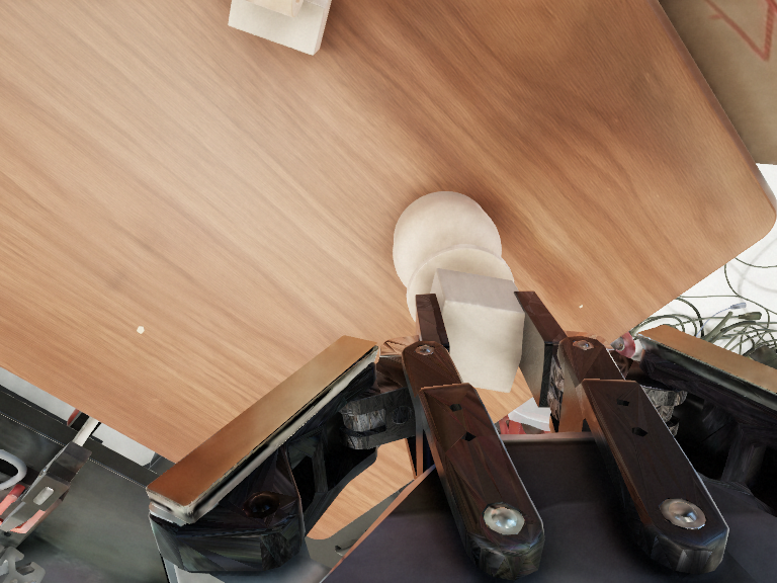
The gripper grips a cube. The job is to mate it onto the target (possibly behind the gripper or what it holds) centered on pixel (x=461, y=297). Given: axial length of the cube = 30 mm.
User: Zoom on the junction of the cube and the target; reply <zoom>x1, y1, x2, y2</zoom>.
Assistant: <zoom>350, 190, 560, 400</zoom>
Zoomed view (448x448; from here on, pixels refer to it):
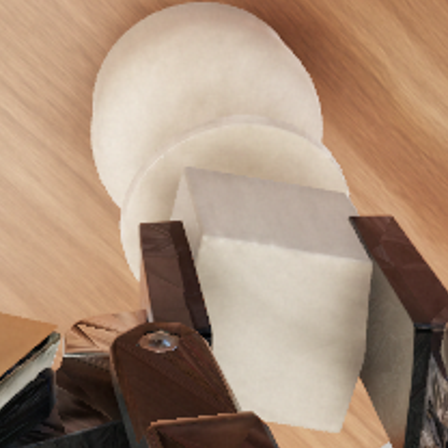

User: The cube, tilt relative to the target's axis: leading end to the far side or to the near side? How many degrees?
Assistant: 8 deg to the far side

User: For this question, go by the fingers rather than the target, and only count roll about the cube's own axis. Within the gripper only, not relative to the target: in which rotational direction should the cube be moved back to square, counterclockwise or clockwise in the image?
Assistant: Counterclockwise

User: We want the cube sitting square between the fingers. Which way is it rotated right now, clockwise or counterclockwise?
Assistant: Right now it's rotated clockwise, by 13°.

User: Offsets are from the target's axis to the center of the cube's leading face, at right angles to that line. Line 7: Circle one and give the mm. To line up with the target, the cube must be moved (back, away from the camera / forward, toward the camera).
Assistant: Forward, toward the camera, 2.0 mm

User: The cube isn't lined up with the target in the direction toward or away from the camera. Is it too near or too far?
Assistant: Too far
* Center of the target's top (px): [237, 229]
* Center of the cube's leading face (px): [244, 254]
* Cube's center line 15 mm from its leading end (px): [257, 292]
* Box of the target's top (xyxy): [122, 124, 352, 324]
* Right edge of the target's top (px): [350, 193]
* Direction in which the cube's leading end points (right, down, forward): [0.01, -0.37, 0.93]
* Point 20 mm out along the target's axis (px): [258, 293]
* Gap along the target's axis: 5.2 mm
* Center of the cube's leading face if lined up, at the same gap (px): [242, 245]
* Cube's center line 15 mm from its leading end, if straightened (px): [260, 303]
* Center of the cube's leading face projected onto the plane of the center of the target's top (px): [239, 239]
